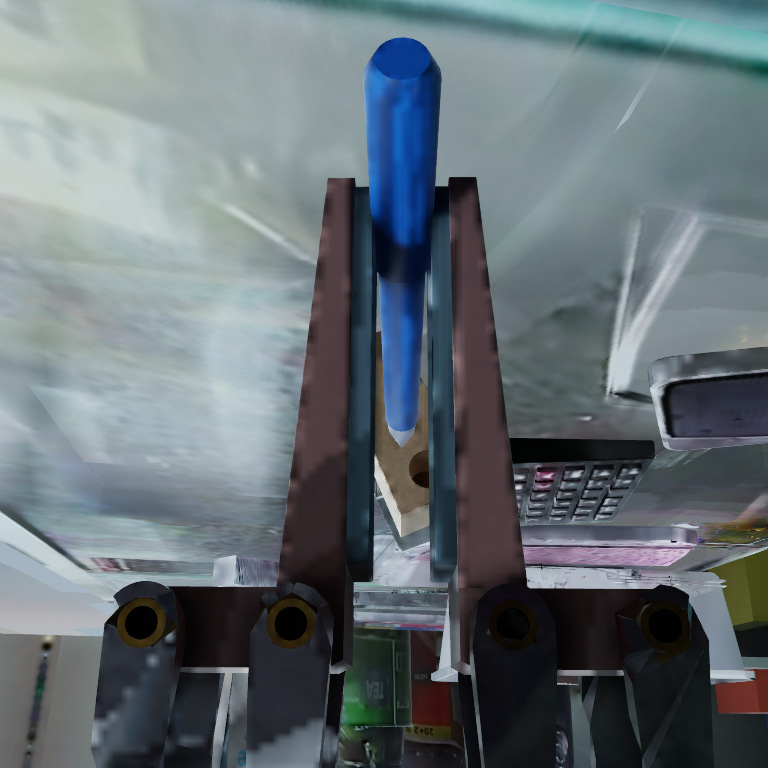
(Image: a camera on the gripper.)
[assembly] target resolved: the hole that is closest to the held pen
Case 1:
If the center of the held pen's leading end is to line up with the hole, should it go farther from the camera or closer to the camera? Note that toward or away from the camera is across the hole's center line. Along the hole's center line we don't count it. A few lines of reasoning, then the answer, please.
Leading end at [401, 445], hole at [428, 468]
Gap along the axis ≈ 38.9 mm
Pushed straight in, it lands at [401, 483]
Its miss has a component of 16.0 px closer to the camera
Scale that way ≈ 3.0 px/mm
Offset = 16.0 / 3.0 = 5.3 mm
Final answer: Farther

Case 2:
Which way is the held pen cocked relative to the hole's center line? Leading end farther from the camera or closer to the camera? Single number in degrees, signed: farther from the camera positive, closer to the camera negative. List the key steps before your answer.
If it were straight, the held pen would be seen about 18° from end-on
It's seen about 20° from end-on
Its rear end leans 20 - 18 = 2° farther from the camera, so its leading end points closer to the camera
Final answer: -2

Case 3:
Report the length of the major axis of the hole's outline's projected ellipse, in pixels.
40 px

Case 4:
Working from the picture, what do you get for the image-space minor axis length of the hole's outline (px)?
38 px

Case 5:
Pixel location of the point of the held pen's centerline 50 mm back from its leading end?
[401, 369]

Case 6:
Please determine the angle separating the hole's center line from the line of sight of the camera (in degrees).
17°

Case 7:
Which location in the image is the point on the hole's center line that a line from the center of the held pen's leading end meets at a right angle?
[432, 429]

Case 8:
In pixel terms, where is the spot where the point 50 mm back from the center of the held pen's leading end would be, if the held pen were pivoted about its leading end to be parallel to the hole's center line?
[401, 375]
